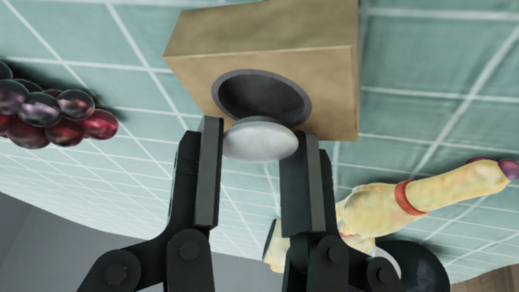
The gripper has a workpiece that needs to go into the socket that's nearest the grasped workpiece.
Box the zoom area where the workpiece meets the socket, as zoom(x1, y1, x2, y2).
zoom(220, 30, 360, 170)
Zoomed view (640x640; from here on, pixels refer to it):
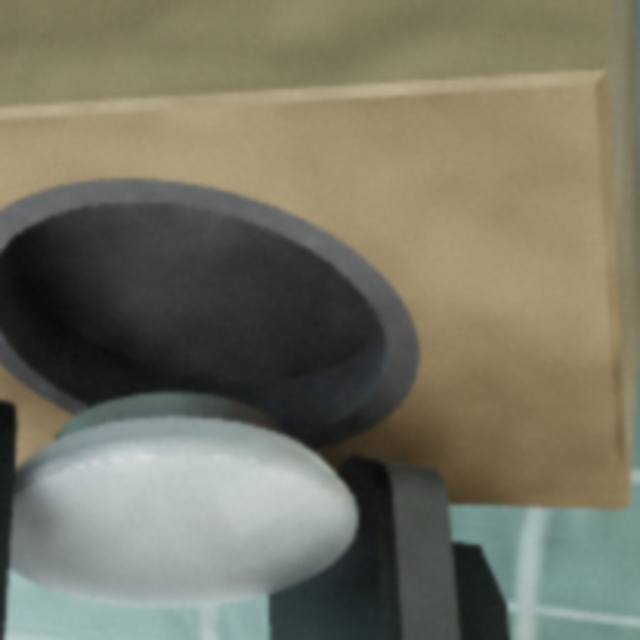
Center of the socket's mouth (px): (185, 335)
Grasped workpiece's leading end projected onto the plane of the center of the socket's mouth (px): (187, 375)
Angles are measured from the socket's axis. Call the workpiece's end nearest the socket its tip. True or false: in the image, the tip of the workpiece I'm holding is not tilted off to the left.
False
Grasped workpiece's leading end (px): (169, 451)
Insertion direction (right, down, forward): [0.19, -0.88, 0.44]
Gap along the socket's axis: 7.5 mm
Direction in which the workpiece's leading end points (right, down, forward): [-0.02, -0.91, 0.42]
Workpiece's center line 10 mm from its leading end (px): (172, 563)
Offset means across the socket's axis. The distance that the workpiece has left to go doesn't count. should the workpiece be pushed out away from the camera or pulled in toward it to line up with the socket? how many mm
pulled in toward the camera, 5.8 mm
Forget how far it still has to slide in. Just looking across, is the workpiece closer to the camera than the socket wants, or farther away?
farther away
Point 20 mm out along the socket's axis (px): (134, 554)
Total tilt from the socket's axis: 12 degrees
